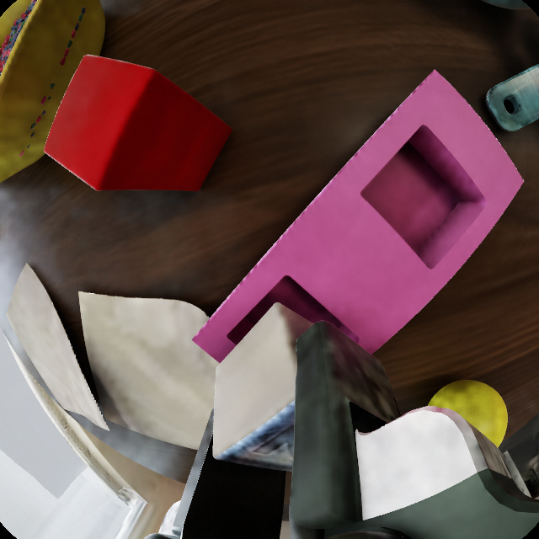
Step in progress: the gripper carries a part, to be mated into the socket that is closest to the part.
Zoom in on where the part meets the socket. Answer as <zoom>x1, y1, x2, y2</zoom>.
<zoom>180, 250, 400, 470</zoom>
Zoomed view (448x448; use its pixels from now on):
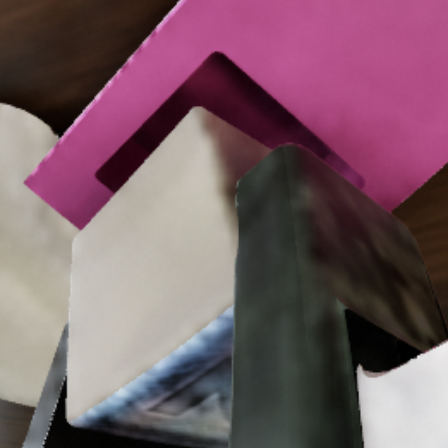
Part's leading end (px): [212, 219]
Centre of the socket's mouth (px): [227, 182]
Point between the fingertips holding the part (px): [232, 283]
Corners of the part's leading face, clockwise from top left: [193, 99], [346, 192], [225, 301], [70, 238]
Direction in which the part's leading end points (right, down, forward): [-0.14, -0.39, 0.91]
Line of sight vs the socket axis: 31°
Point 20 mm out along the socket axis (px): [212, 269]
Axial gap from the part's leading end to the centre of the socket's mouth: 7.1 mm
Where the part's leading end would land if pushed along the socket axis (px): [217, 192]
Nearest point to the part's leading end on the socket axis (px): [223, 208]
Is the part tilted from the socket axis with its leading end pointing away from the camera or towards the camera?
Towards
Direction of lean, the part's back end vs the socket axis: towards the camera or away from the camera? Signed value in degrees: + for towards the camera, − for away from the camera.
-6
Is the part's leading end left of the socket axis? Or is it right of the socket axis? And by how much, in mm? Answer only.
Left, 1.2 mm
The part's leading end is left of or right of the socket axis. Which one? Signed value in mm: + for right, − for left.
-1.2
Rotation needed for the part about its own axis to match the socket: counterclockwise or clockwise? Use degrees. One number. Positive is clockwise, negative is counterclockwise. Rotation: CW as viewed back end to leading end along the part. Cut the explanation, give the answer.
2
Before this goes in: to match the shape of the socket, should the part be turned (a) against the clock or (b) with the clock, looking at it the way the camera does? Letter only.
b
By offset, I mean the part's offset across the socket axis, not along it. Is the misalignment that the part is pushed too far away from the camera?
Yes
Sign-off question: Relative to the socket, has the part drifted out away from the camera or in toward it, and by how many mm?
Out away from the camera, 2.0 mm
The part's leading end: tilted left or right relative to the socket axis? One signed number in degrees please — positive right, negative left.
-18
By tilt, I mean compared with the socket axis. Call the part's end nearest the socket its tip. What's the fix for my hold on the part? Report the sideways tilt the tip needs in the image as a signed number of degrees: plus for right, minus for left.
18°
